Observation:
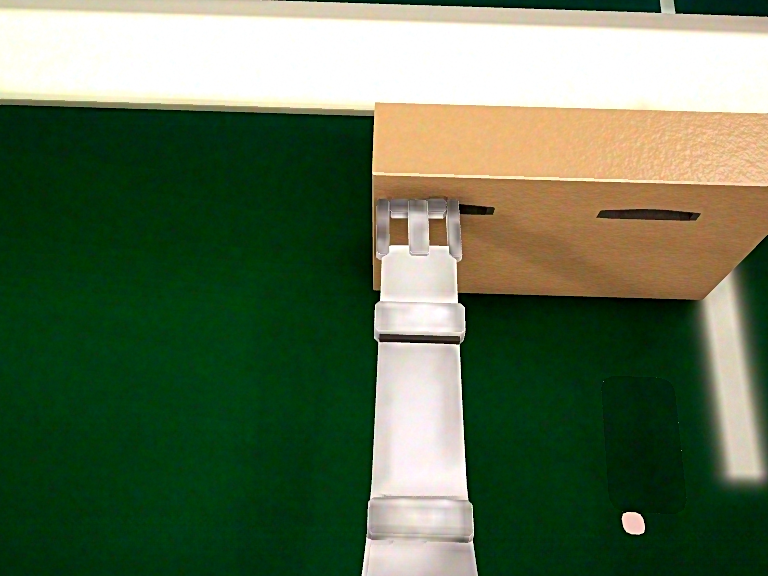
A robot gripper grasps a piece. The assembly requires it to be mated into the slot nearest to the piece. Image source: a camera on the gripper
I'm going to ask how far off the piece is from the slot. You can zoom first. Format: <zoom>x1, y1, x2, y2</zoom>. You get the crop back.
<zoom>280, 70, 660, 450</zoom>
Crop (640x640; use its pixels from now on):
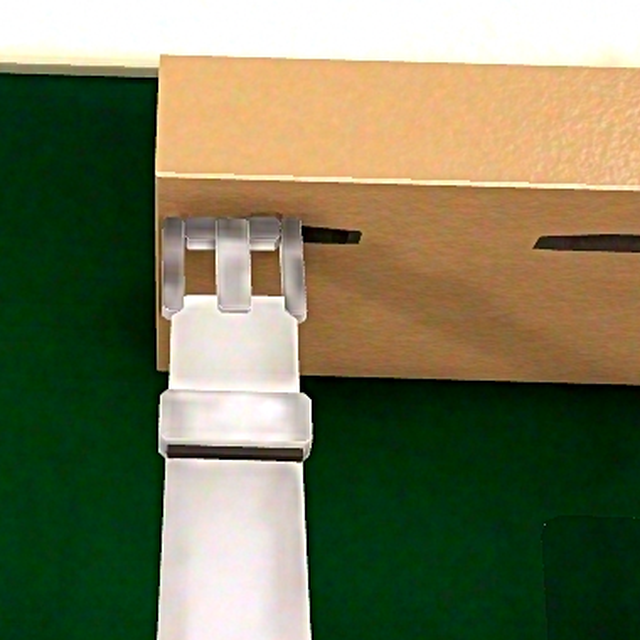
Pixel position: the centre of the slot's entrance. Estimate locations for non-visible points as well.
(276, 233)
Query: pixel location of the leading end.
(232, 216)
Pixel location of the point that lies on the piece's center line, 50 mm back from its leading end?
(226, 518)
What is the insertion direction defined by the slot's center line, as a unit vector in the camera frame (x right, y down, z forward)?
[0.03, -0.92, 0.39]
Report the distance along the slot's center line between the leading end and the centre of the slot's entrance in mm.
1.8 mm
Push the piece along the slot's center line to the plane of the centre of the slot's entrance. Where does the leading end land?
(232, 206)
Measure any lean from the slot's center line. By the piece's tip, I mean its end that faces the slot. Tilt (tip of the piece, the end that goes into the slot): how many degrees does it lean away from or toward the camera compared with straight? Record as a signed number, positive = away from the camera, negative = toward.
10°
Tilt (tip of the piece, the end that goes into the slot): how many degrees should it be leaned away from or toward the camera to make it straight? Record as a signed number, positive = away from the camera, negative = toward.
-10°
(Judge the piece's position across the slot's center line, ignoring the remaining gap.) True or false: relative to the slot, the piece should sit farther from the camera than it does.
True
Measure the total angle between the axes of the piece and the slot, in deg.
10 degrees
